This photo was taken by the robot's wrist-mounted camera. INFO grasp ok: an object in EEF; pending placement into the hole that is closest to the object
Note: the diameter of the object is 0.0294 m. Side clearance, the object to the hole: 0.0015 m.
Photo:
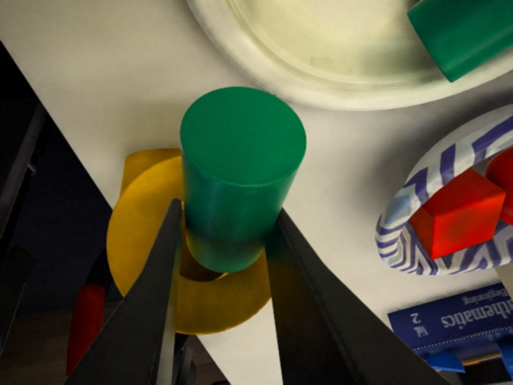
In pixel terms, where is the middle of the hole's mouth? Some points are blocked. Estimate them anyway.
(204, 237)
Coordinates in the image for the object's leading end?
(226, 234)
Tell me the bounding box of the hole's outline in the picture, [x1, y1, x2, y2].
[160, 196, 245, 281]
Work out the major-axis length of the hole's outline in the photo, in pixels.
86
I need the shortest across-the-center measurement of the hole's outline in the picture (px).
85
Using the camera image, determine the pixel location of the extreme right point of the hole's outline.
(245, 239)
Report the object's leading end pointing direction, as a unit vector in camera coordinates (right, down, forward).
[-0.14, 0.50, 0.86]
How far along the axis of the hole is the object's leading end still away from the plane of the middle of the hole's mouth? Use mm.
Can't tell exactly when looking along the axis: roughly 0 to 10 mm. A side view would settle it.
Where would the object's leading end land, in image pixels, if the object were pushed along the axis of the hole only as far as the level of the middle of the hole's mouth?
(223, 237)
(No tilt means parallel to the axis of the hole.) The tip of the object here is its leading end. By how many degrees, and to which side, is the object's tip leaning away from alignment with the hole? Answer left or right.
7 degrees, right
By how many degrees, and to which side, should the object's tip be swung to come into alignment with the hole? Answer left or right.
7 degrees, left
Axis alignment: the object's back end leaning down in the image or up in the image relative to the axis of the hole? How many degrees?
13 degrees up
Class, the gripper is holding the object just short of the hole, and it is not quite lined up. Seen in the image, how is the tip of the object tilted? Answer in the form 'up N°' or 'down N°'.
down 13°
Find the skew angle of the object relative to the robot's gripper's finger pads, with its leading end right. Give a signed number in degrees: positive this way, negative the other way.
1
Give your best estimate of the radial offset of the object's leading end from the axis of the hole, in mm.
7.5
